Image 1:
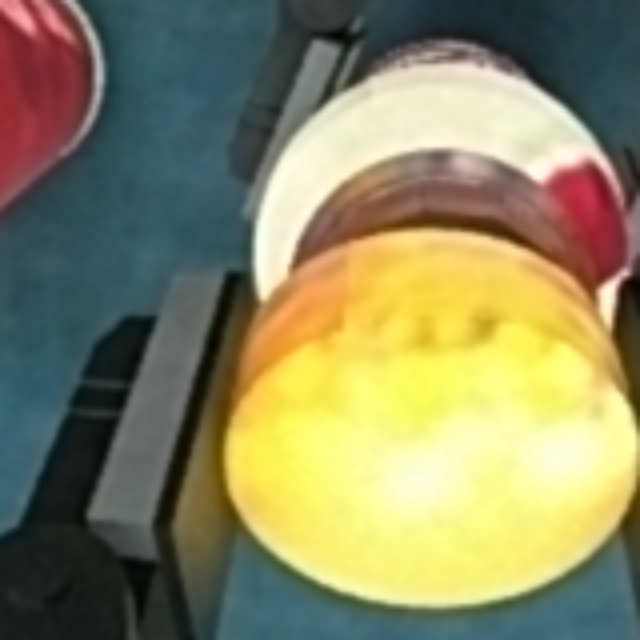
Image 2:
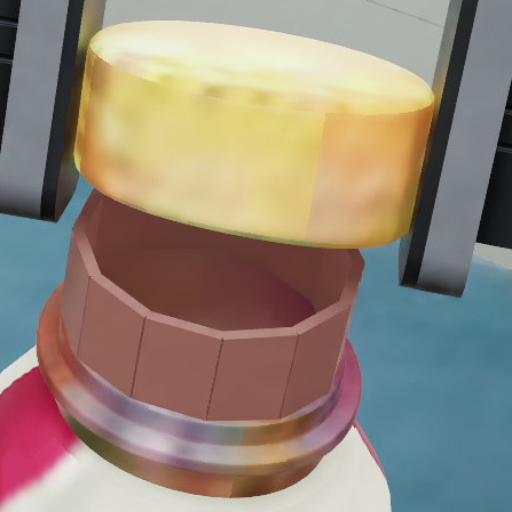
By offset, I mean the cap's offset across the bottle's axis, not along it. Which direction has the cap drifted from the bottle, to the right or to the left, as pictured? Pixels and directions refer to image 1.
It has drifted to the left.
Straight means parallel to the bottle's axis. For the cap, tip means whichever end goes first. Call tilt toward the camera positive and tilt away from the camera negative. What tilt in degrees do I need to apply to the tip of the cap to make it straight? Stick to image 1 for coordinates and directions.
-18°
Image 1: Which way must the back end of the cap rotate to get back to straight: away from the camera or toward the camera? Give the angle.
Toward the camera, 18°
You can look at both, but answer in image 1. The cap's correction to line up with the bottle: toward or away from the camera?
Toward
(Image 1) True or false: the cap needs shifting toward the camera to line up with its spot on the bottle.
True
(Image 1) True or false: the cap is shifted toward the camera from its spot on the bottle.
False
